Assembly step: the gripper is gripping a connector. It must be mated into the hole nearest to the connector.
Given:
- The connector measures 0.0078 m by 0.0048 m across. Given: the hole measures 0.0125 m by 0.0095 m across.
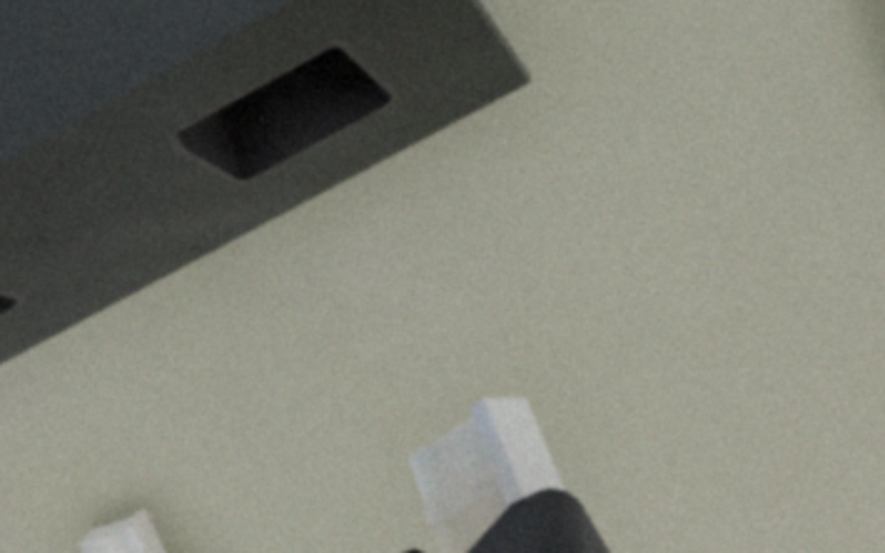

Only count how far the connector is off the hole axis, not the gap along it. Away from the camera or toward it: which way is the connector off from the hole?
away

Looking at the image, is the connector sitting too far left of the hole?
No

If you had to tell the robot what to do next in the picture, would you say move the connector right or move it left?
I'd say move it left.
